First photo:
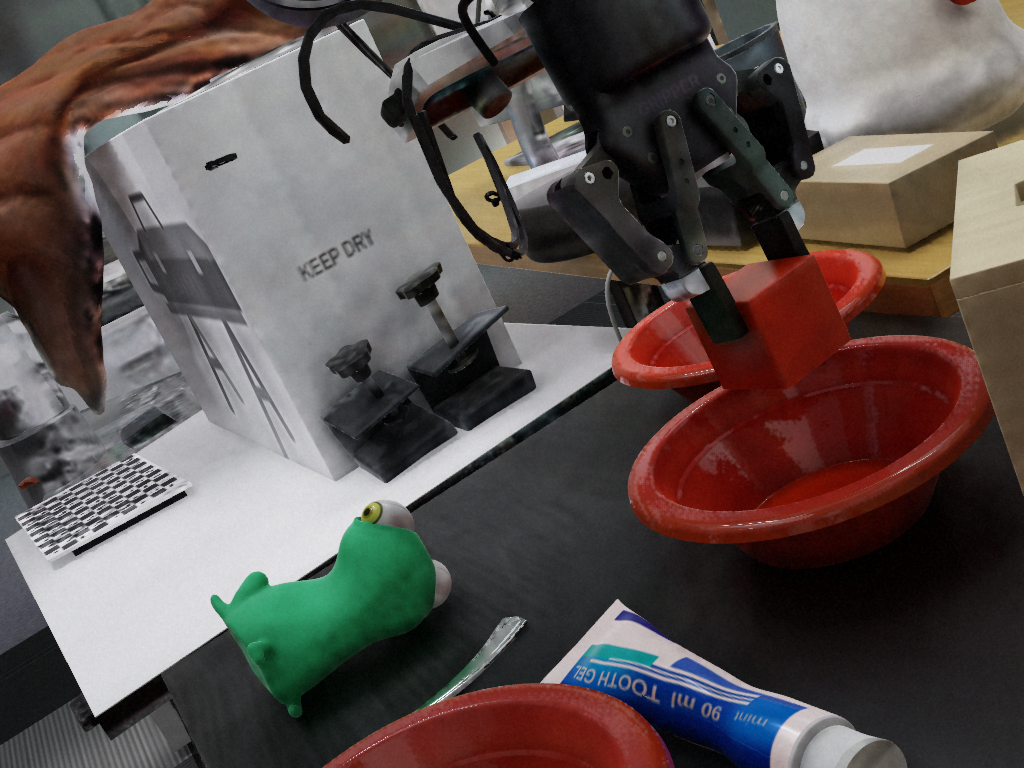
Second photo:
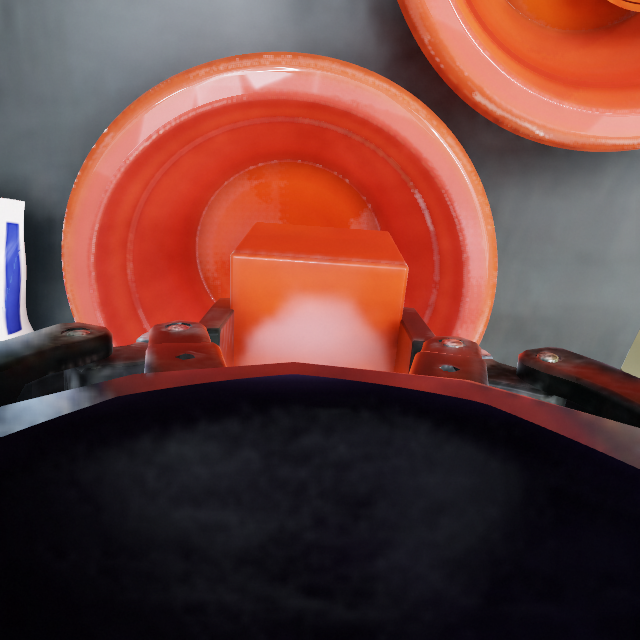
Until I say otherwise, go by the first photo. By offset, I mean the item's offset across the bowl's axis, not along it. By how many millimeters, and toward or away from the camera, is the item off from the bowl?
19 mm away from the camera.

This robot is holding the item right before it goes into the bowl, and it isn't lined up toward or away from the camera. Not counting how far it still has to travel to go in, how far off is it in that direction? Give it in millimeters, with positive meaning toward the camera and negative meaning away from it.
-19 mm

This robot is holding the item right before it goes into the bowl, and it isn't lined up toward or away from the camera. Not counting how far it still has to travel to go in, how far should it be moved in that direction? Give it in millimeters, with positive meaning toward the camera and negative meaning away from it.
+19 mm

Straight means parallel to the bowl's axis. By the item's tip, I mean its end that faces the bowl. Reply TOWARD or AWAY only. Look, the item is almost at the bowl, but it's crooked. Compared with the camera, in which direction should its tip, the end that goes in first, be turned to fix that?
AWAY

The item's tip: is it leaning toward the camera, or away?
toward

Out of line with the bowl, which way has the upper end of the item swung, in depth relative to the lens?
Away from the lens

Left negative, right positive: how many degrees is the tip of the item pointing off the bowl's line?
2.9°

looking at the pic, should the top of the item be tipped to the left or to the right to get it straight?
right

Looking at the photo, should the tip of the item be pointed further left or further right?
It should be pointed further left.

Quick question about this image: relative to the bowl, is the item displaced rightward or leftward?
It's displaced rightward.
